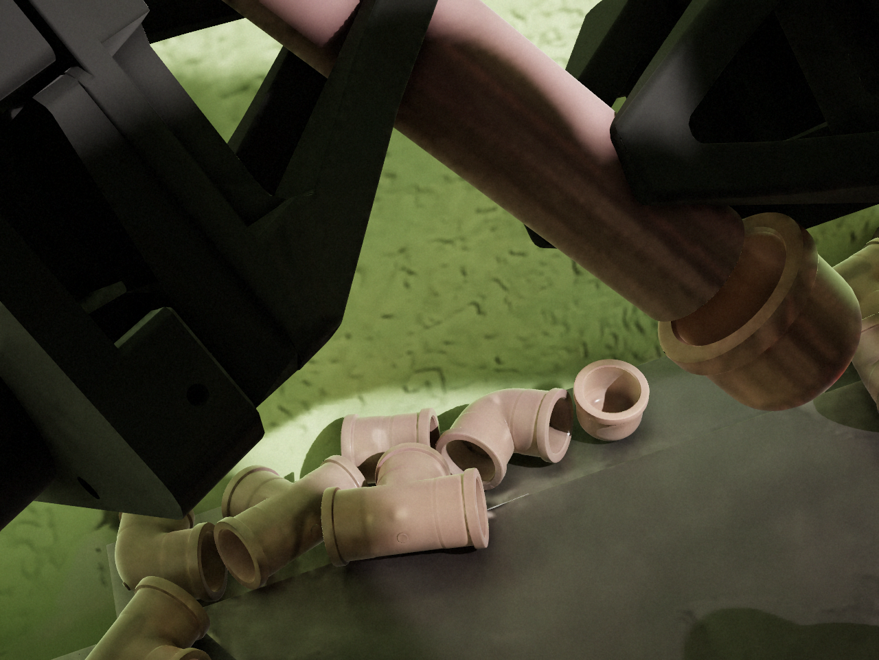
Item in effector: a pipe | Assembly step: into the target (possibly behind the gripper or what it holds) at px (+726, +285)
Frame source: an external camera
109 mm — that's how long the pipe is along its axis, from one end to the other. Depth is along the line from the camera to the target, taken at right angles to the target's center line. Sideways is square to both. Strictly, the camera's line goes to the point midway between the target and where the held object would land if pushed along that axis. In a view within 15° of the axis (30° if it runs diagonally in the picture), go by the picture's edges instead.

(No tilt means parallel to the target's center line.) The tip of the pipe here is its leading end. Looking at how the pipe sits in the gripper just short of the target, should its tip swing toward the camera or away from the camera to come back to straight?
Its tip should swing 2° toward the camera.
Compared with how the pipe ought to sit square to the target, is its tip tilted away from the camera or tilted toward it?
Away from the camera
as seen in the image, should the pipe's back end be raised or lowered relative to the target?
it should be raised.
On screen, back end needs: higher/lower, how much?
Higher, 3°
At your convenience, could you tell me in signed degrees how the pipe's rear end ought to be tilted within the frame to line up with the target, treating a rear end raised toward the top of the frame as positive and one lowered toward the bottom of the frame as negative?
+3°
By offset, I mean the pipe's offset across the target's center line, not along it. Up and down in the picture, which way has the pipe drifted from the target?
Down
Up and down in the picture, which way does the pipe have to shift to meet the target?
Up
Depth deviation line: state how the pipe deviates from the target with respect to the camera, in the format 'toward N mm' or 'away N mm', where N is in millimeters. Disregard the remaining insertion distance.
toward 1.5 mm
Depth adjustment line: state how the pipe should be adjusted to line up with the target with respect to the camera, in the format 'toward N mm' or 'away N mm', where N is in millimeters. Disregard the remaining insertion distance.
away 1.5 mm
